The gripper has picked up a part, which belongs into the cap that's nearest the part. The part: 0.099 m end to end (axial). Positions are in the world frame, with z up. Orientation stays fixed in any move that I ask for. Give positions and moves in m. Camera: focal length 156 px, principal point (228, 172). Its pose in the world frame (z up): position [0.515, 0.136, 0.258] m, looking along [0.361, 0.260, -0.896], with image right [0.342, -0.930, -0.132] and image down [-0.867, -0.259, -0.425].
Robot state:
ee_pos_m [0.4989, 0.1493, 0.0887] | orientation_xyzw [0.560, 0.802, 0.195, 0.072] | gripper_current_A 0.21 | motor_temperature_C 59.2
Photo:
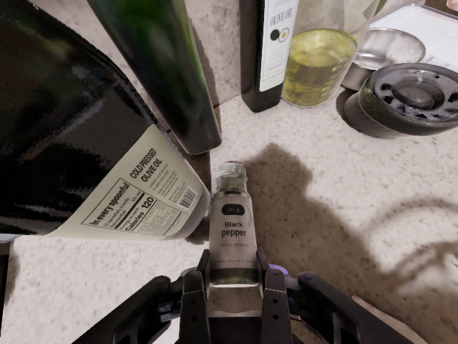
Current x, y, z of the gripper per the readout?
[0.4989, 0.1493, 0.0887]
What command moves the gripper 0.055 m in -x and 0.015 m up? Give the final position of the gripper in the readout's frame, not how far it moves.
[0.4439, 0.1493, 0.1037]
